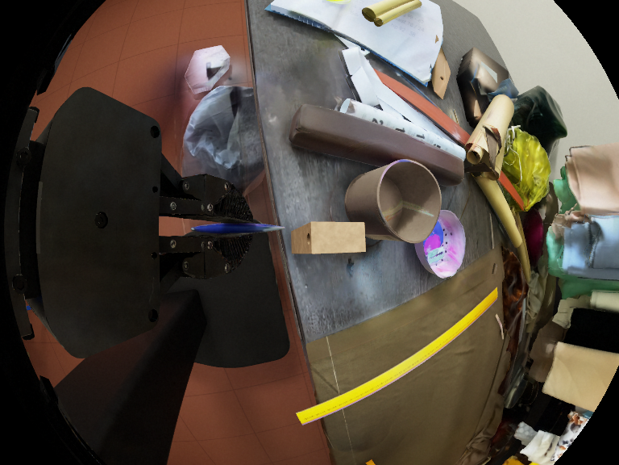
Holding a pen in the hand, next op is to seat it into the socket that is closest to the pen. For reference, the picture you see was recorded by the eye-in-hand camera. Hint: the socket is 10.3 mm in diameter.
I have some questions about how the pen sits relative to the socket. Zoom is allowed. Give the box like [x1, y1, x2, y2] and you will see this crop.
[230, 180, 330, 280]
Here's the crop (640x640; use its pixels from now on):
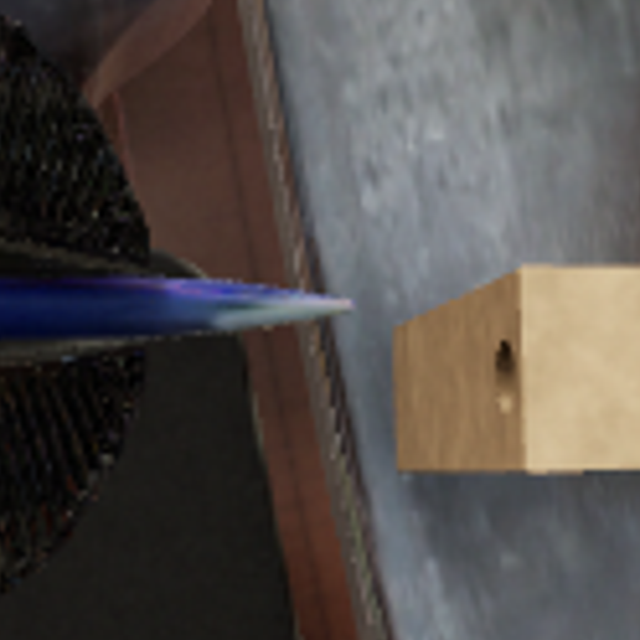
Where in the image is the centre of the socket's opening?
(505, 375)
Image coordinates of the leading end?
(354, 305)
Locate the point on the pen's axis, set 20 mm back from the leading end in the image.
(210, 306)
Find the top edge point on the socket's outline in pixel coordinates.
(504, 338)
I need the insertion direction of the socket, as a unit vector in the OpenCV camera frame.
[0.96, 0.00, 0.28]
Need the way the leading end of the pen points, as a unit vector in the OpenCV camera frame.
[0.98, -0.01, 0.19]
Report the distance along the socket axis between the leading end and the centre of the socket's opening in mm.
21 mm
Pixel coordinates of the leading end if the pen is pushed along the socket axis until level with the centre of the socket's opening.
(502, 305)
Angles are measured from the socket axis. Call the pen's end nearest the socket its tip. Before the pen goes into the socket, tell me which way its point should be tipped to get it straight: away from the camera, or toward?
Away
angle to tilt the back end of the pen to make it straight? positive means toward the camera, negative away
+5°
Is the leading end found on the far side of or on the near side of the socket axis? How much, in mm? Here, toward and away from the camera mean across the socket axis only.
Can't tell exactly from this view: probably between 2 mm to the near side and 9 mm to the far side. I'd look again from closer, or from another side.
